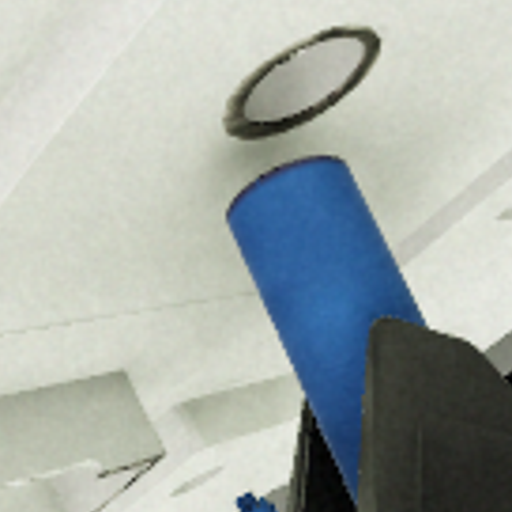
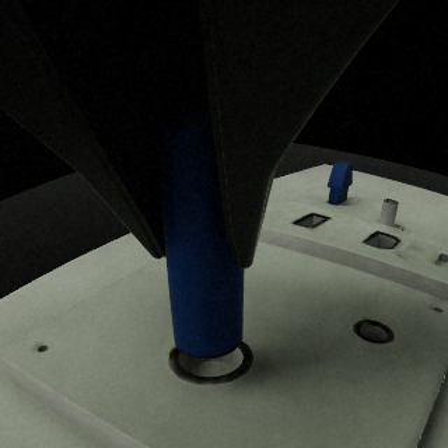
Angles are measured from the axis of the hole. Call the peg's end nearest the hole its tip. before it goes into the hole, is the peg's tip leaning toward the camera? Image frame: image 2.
no
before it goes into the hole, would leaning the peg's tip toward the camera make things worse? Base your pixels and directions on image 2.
no
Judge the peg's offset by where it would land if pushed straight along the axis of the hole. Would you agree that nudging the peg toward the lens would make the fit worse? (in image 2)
Yes
